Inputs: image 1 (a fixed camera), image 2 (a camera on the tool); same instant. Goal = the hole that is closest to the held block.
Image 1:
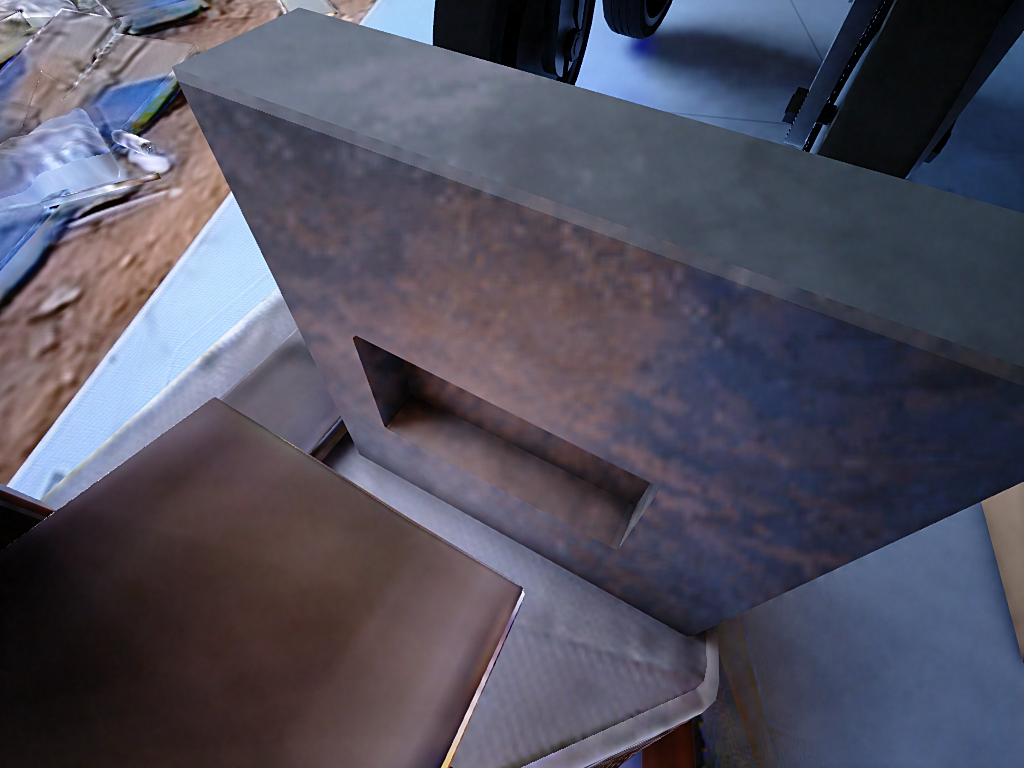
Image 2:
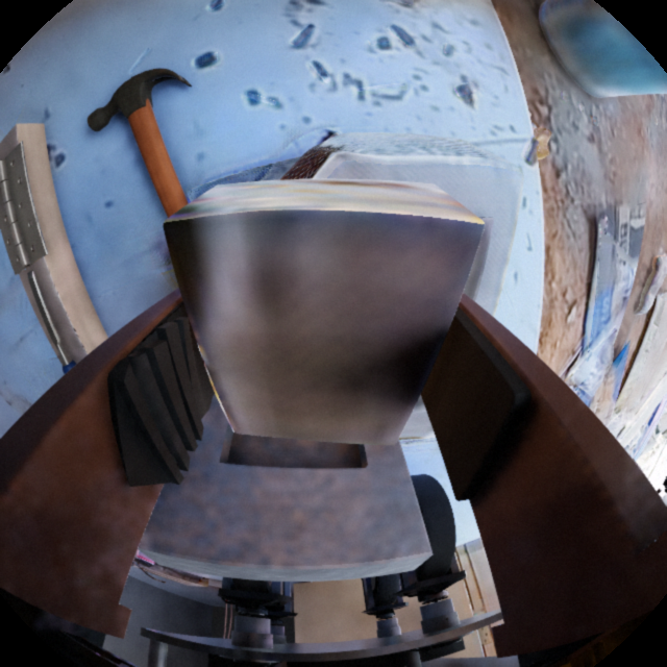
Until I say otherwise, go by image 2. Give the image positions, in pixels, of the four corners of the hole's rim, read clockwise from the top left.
[232, 406], [356, 407], [368, 467], [218, 465]
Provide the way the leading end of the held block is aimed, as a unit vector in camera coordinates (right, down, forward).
[-0.05, 0.75, 0.66]
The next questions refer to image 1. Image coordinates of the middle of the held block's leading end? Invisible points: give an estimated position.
[365, 522]
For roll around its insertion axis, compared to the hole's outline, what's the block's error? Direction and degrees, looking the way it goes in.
Clockwise 4.5°
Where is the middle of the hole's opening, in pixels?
[493, 449]
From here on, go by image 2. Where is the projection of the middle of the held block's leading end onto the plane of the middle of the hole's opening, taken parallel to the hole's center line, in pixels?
[315, 451]
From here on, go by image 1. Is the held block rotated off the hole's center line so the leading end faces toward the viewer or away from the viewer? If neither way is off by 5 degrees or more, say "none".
Away
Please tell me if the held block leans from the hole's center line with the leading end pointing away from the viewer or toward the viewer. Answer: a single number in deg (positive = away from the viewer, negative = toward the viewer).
10.6
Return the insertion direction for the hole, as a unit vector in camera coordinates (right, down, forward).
[0.48, -0.71, 0.51]
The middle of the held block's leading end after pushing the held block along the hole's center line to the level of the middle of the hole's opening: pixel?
[450, 406]
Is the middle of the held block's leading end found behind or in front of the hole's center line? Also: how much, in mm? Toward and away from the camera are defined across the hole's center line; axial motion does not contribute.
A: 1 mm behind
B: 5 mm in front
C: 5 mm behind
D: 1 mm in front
B
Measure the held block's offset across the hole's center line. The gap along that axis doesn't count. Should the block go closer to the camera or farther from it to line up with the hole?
Farther
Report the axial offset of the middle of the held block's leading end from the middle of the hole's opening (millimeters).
23 mm
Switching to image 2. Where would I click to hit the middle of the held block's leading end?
[317, 409]
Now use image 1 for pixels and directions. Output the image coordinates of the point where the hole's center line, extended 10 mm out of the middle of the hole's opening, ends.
[463, 495]
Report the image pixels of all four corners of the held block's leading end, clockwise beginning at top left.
[212, 390], [532, 572], [496, 636], [251, 489]
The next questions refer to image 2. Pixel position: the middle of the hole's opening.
[293, 436]
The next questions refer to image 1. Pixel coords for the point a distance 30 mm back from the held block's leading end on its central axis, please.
[187, 747]
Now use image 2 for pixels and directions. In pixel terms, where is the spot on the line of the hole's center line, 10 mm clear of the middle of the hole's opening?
[292, 419]
